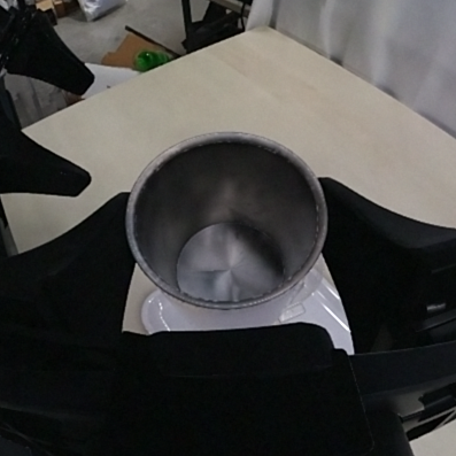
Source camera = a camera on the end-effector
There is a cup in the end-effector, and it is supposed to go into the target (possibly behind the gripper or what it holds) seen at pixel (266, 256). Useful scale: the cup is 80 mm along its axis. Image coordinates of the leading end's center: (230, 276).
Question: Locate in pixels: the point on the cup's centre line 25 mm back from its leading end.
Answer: (229, 261)
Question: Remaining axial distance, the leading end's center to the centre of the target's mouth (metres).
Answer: 0.0337 m
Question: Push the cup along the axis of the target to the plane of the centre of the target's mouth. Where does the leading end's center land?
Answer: (229, 293)
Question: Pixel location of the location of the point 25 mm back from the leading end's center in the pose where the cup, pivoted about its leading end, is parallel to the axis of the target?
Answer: (232, 259)
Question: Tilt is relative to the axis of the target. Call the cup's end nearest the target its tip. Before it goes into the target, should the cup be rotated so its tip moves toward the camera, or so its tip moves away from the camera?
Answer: It should be rotated so its tip moves toward the camera.
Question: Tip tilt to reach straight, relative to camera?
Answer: 3° toward the camera.
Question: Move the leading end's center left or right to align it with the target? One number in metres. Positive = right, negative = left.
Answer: 0.0179
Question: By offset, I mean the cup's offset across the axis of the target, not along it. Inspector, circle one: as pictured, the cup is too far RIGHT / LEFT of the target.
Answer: Left
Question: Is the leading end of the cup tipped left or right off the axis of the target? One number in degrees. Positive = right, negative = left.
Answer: 2
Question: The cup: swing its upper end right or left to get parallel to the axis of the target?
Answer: Right
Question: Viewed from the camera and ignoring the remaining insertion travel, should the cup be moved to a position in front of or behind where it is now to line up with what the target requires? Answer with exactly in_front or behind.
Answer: behind
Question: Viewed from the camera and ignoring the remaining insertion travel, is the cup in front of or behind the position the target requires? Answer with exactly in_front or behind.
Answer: in_front
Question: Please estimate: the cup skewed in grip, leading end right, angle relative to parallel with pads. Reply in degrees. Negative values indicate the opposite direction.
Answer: 0
